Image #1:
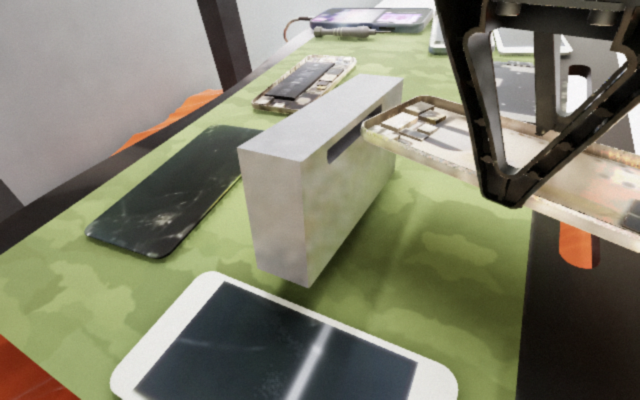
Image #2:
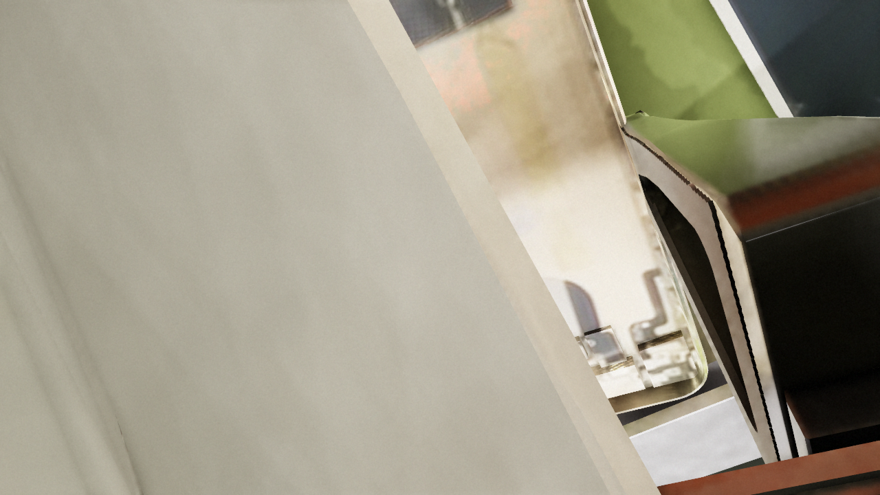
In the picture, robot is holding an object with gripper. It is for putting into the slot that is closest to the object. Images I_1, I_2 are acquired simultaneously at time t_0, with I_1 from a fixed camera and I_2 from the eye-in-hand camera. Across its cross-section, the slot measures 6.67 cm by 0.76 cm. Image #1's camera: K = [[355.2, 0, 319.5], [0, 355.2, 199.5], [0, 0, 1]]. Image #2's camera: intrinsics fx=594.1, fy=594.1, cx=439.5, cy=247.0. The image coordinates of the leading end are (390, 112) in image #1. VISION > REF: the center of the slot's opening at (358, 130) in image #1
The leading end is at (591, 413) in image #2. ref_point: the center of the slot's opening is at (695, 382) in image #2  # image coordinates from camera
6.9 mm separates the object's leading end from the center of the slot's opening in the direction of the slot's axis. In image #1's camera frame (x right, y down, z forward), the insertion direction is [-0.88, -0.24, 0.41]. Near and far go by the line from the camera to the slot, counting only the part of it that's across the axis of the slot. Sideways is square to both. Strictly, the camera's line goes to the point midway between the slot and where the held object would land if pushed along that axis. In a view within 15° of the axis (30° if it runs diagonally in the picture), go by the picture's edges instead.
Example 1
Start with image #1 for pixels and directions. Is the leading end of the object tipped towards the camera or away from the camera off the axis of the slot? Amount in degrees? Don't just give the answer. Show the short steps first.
If it were straight, the object would be seen about 74° from end-on
It's seen about 62° from end-on
Its rear end leans 74 - 62 = 12° towards the camera, so its leading end points away from the camera
Final answer: away, 12°
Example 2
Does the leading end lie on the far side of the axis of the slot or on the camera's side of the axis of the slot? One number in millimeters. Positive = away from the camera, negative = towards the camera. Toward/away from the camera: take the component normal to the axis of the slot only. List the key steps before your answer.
Image #1: leading end at (390, 112), slot at (358, 130)
Image #2: leading end at (591, 413), slot at (695, 382)
Let g be the gap along the axis, d the offset away from image #1's camera, and s the offset downward in image #1
s ≈ -11.4 mm
In image #1 it looks 15.2 mm out along the axis: 0.94 g + 0.35 d + 0.01 s = 15.2
In image #2 it looks -26.5 mm across the axis (right is positive): -0.75 d + 0.67 s = -26.5
Solving: g = 6.9 mm, d = 25.1 mm
Final answer: 25.1
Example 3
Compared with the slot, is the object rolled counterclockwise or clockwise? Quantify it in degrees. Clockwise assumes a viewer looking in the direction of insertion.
counterclockwise, 1°
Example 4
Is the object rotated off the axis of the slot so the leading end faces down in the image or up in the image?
up
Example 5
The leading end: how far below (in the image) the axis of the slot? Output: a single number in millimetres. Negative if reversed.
-11.4
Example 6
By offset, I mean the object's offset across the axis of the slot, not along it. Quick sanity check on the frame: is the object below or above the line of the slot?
Above
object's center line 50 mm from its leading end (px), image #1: (481, 143)
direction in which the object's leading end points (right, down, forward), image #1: [-0.73, -0.42, 0.54]
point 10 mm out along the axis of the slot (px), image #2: (677, 363)
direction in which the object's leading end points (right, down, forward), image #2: [0.44, 0.75, 0.50]
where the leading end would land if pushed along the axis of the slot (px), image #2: (604, 424)
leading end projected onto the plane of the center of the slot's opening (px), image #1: (378, 110)
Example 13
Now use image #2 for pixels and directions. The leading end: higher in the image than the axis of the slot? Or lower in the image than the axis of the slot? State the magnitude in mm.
lower, 25.3 mm
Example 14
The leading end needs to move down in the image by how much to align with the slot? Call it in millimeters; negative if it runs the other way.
-25.3
